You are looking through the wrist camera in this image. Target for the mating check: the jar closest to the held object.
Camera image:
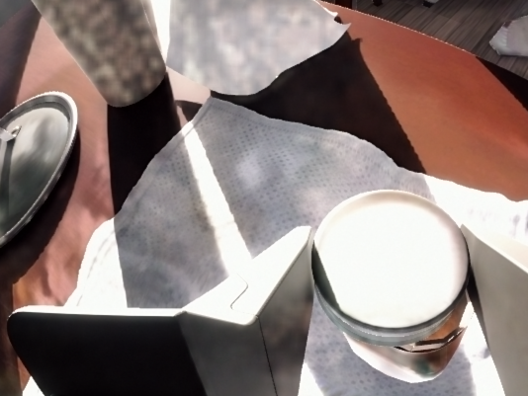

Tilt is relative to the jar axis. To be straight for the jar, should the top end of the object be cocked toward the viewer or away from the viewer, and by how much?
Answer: Toward the viewer, 4.9°
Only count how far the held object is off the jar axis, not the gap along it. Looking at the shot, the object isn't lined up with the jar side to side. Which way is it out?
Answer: Left
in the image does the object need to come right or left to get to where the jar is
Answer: right
